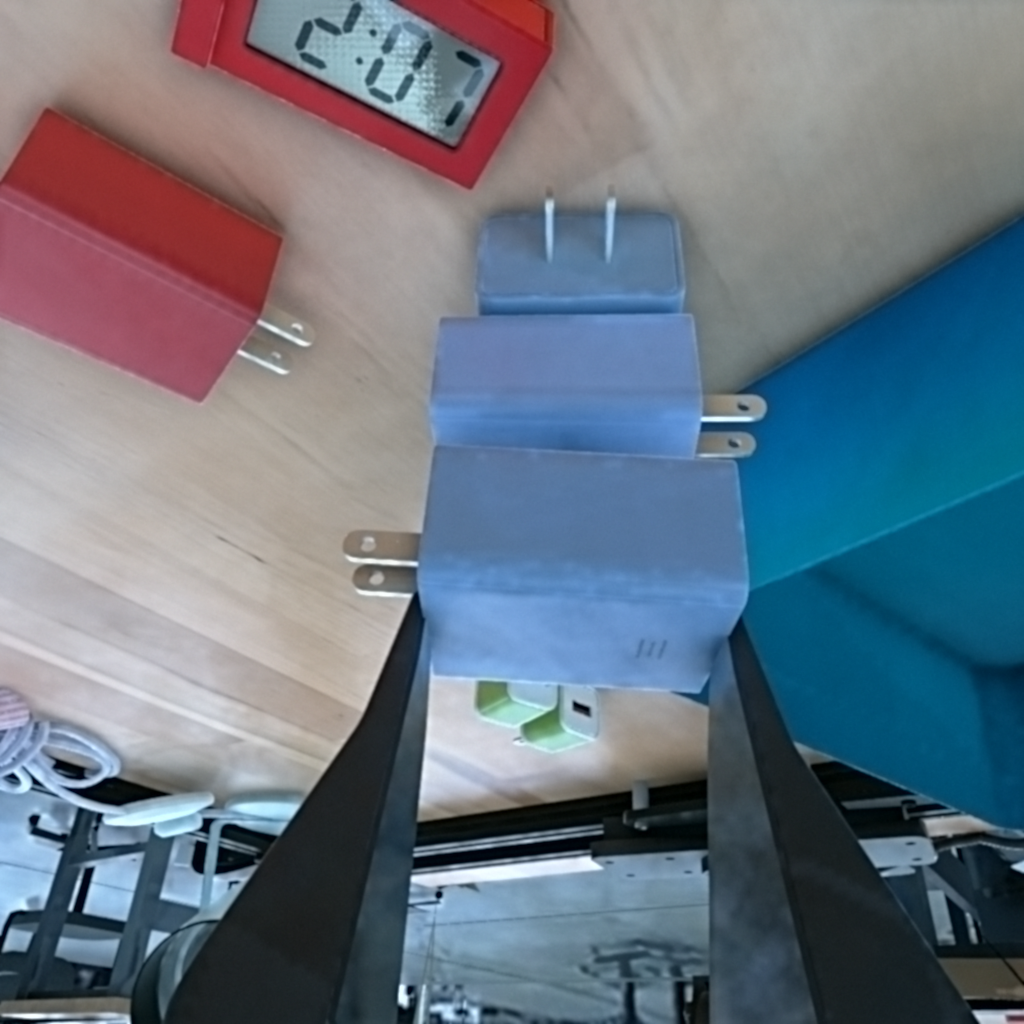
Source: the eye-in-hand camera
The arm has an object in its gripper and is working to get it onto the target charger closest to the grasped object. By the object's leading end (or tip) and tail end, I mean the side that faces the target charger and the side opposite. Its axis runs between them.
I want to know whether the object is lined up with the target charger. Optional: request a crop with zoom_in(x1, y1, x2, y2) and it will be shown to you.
zoom_in(260, 280, 800, 820)
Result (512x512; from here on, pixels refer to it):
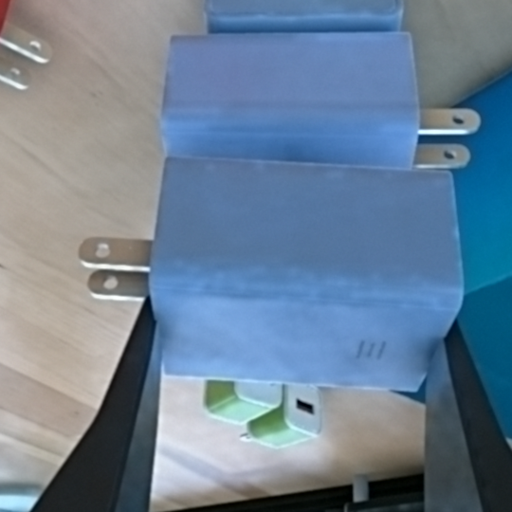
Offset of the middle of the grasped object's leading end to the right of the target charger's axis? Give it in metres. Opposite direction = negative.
0.0023
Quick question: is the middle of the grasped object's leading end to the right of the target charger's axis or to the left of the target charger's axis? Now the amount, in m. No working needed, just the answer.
Right, 0.0023 m
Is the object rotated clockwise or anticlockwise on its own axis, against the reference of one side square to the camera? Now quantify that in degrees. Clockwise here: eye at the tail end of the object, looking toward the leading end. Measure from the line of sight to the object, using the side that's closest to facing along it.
Clockwise, 4°
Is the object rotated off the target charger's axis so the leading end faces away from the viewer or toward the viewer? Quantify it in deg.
Toward, 1°
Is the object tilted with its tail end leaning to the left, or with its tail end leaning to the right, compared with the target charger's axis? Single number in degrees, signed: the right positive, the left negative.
-1
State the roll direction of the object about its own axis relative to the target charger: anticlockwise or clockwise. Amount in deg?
Clockwise, 4°
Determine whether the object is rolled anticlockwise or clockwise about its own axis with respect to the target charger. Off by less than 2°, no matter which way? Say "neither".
Clockwise
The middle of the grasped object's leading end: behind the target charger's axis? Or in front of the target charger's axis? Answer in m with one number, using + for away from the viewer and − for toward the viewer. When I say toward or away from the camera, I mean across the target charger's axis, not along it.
-0.0074
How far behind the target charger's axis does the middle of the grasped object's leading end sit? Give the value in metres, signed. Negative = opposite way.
-0.0074
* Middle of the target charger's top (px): [288, 188]
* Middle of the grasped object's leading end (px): [299, 220]
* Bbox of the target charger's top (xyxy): [158, 127, 421, 239]
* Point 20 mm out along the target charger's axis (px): [288, 263]
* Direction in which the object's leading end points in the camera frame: [0.06, -0.83, 0.55]
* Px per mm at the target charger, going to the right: 4.4
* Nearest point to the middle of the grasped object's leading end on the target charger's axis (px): [288, 239]
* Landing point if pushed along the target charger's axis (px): [299, 168]
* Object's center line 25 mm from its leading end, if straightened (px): [299, 327]
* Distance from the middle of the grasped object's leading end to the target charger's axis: 0.0078 m
